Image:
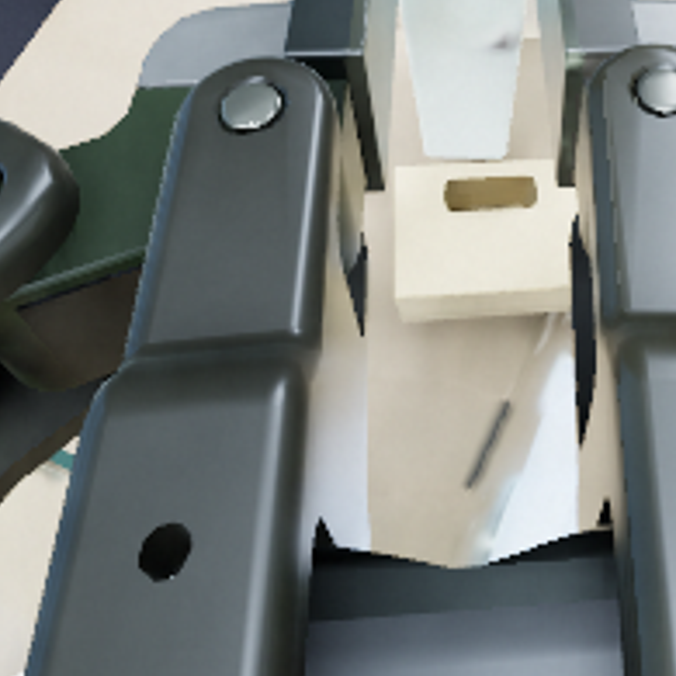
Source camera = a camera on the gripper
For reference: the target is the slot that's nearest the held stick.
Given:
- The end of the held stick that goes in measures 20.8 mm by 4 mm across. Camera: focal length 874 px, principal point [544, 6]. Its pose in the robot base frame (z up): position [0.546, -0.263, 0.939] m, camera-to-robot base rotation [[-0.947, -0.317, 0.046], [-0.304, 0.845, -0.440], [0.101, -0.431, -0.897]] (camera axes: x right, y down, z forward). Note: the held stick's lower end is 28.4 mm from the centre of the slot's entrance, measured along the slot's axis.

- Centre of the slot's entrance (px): [490, 193]

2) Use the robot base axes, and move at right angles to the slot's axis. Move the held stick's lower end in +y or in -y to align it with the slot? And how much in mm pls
1.3 mm +y

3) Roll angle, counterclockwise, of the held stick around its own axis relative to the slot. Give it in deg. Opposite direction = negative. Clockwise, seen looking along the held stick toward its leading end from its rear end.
-3

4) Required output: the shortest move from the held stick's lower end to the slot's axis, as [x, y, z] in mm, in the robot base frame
[-8.6, 1.3, 0.0]

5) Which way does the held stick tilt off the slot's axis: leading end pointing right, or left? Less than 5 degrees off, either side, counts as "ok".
ok

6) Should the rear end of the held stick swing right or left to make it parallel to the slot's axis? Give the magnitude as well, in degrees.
1 degree right
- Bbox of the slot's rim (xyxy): [443, 175, 537, 212]
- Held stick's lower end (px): [465, 150]
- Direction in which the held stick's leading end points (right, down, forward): [-0.09, 0.42, 0.90]

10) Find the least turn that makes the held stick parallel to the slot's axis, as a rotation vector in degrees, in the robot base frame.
[1, -1, 0]
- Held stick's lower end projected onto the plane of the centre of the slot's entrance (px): [463, 179]
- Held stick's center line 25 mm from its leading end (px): [466, 120]

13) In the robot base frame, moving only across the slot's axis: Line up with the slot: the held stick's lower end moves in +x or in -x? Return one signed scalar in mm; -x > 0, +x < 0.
8.6

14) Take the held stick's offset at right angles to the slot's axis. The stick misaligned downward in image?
No

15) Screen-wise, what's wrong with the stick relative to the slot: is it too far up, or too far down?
It's too far up on the screen.

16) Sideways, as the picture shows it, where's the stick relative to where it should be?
Too far left

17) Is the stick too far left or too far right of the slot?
left
